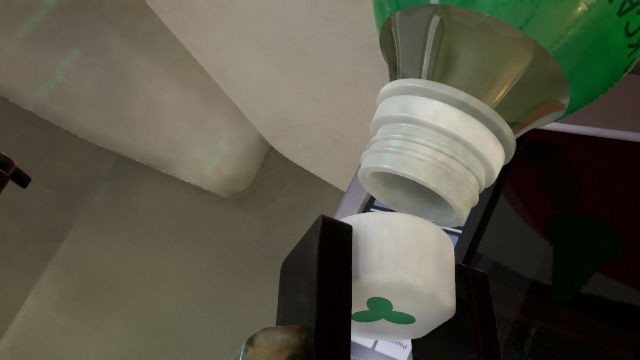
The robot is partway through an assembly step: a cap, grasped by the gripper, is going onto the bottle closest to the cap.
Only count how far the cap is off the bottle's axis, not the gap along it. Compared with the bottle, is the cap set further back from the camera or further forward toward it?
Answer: Further back

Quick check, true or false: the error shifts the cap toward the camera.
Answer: False

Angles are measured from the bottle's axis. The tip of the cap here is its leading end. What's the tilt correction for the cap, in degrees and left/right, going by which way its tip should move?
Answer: 20° right

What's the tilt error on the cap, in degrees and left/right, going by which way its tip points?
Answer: 20° left

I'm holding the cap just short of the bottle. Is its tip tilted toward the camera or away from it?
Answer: Away from the camera.

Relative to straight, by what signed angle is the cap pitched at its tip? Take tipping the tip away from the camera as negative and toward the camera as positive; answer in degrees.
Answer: -18°

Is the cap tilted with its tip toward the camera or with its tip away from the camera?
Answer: It's tilted 18° with its tip away from the camera.
